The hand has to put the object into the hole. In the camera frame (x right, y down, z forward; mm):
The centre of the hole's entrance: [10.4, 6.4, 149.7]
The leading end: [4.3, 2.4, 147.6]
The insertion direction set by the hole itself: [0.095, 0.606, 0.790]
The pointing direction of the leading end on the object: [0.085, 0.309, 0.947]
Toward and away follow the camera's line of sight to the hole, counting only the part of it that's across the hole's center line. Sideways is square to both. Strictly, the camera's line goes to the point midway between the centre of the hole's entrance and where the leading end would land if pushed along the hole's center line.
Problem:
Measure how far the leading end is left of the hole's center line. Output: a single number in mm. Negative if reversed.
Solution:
5.6
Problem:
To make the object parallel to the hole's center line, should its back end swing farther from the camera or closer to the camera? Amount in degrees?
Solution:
19° farther
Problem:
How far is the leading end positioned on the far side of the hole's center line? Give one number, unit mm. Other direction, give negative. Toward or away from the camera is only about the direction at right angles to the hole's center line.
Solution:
2.1
